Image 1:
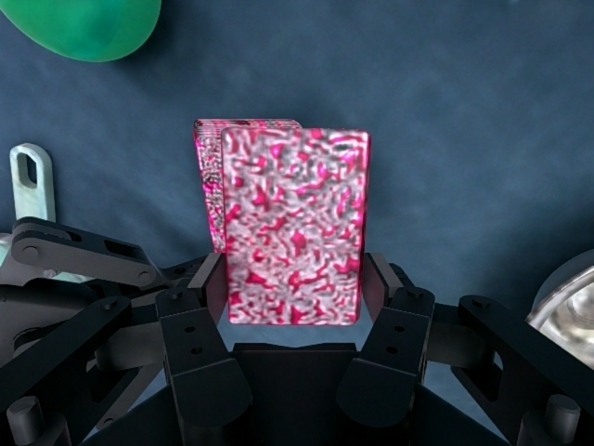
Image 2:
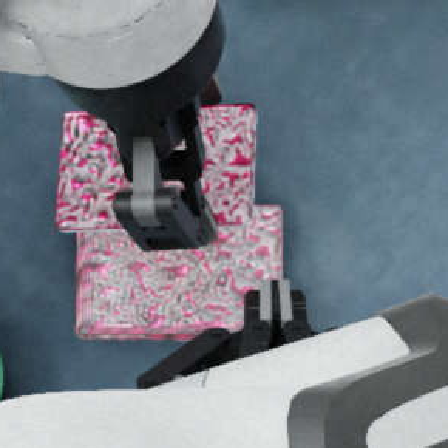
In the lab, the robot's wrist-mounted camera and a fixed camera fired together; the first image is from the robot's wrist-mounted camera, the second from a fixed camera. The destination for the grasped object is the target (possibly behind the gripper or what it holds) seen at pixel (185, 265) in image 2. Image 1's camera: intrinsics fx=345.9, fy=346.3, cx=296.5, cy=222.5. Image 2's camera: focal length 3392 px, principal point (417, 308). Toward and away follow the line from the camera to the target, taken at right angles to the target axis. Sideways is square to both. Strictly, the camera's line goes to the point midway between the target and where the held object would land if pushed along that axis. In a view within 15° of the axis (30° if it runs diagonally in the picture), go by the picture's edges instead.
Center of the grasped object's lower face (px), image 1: (297, 233)
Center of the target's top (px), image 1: (253, 210)
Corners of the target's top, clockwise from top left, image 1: (193, 133), (302, 134), (305, 275), (216, 269)
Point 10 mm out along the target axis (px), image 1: (249, 218)
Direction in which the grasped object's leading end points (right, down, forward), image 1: [0.00, -0.28, 0.96]
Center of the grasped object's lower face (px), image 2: (159, 168)
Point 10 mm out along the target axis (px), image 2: (186, 260)
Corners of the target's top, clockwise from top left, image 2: (88, 202), (283, 204), (283, 329), (87, 328)
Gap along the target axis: 46 mm
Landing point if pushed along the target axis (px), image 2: (158, 195)
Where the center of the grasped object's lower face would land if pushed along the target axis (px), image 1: (309, 192)
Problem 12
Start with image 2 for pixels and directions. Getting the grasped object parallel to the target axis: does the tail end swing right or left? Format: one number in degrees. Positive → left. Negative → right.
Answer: -12
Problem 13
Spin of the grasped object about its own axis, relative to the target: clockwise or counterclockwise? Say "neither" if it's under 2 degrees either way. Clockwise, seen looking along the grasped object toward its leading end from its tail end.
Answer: neither
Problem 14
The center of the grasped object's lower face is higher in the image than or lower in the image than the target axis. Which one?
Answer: Higher
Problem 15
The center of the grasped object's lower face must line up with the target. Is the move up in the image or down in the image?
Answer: Down
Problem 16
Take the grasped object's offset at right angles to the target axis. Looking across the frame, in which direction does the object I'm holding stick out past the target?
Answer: To the left.
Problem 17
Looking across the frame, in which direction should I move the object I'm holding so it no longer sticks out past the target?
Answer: To the right.
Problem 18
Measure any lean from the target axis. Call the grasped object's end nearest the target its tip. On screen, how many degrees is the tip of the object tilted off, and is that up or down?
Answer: 9°, down
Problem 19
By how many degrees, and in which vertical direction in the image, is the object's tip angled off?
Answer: 9° down
